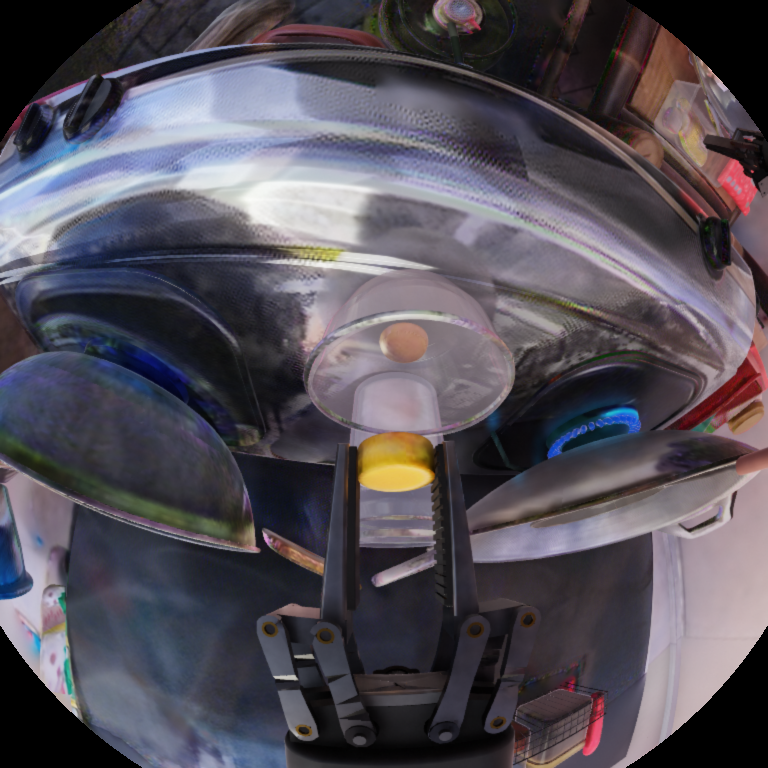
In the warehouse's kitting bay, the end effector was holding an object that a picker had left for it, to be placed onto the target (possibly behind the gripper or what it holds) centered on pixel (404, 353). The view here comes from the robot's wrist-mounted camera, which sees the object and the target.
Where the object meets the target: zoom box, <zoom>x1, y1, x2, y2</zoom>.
<zoom>270, 320, 490, 540</zoom>
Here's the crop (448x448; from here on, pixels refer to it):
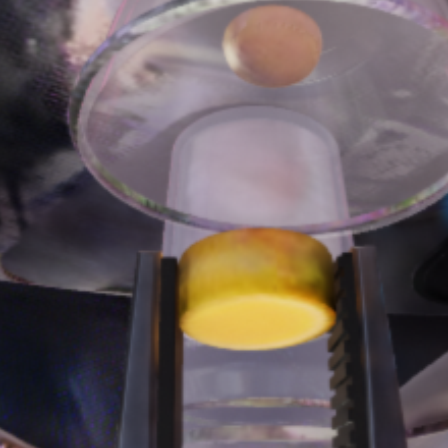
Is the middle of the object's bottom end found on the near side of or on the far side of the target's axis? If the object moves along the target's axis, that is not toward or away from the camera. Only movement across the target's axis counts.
far side
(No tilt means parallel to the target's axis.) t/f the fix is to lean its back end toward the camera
false
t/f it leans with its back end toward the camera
true
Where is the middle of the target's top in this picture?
[274, 67]
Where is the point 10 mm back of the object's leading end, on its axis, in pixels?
[256, 306]
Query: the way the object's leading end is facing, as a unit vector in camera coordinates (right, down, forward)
[0.01, -0.77, 0.63]
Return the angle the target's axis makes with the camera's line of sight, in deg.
50
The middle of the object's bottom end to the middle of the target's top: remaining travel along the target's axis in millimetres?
46.4 mm
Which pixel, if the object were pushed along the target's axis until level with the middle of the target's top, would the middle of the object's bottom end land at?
[254, 86]
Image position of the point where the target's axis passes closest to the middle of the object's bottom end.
[279, 249]
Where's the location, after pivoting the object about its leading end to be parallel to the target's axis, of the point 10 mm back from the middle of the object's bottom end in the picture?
[255, 308]
